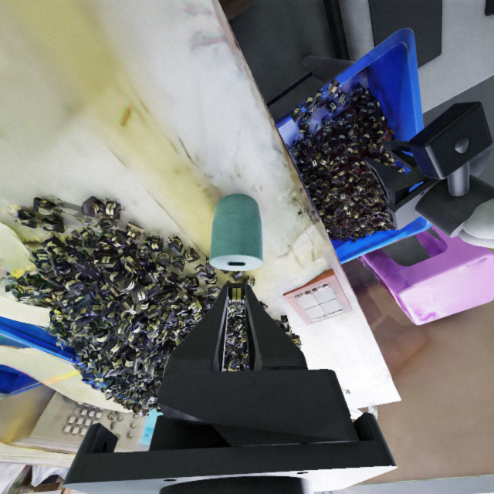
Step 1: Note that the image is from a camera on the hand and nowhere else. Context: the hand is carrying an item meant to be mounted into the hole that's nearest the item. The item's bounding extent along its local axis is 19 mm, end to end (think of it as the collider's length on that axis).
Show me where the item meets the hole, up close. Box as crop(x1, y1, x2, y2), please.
crop(190, 230, 290, 330)
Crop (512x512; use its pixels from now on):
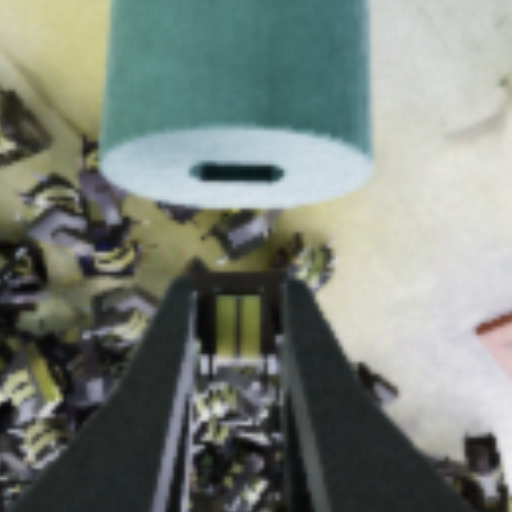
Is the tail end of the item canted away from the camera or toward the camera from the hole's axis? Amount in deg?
Toward, 8 deg
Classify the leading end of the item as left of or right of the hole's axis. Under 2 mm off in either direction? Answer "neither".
neither
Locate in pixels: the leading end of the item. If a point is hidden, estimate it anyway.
(239, 275)
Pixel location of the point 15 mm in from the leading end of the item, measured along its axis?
(237, 369)
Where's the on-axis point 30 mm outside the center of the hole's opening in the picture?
(232, 361)
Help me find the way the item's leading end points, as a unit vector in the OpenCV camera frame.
[-0.01, -0.86, 0.50]
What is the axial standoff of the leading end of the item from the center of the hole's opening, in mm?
16.4 mm
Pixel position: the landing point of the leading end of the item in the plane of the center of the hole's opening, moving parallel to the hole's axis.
(241, 176)
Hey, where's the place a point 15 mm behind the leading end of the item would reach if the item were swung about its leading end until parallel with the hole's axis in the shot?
(237, 371)
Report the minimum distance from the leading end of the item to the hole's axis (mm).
2.0 mm
